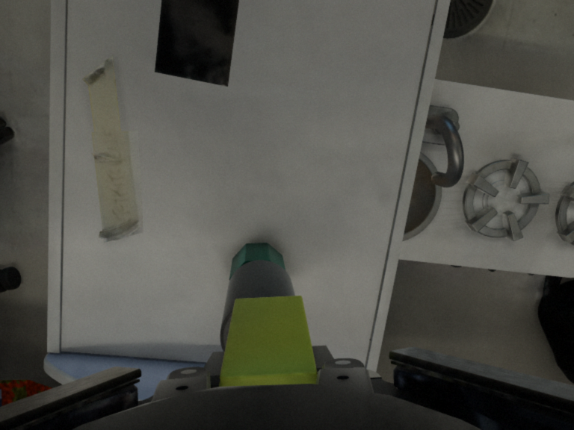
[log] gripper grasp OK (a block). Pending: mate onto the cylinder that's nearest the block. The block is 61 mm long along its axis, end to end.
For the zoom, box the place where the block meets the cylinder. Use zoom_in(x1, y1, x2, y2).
zoom_in(150, 140, 440, 430)
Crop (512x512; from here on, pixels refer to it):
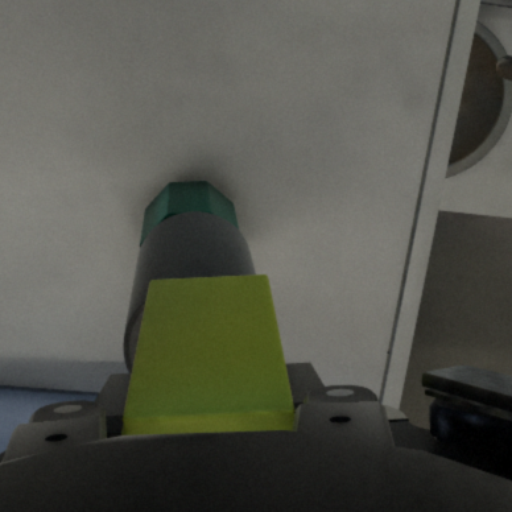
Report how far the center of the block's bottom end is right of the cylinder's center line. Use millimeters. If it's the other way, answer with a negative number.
4.1
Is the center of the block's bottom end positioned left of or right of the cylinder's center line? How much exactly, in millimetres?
Right, 4.1 mm
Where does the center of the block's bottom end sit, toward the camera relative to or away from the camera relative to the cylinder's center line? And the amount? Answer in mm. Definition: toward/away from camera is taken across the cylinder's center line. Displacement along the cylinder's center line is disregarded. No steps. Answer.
Toward, 20.3 mm
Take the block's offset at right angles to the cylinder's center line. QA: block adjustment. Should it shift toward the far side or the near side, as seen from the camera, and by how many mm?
Far side, 20.3 mm
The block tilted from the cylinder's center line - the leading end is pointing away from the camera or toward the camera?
Away
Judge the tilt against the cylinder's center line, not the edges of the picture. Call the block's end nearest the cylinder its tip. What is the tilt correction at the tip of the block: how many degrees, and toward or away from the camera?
2° toward the camera
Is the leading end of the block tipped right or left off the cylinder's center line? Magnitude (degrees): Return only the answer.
Right, 2°
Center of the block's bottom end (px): (211, 331)
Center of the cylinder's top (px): (197, 347)
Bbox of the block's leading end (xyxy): [149, 273, 271, 388]
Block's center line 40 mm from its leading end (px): (211, 423)
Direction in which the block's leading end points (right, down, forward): [-0.04, -0.20, 0.98]
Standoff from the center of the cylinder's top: 28.6 mm
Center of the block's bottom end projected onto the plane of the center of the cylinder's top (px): (207, 283)
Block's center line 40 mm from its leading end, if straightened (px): (219, 429)
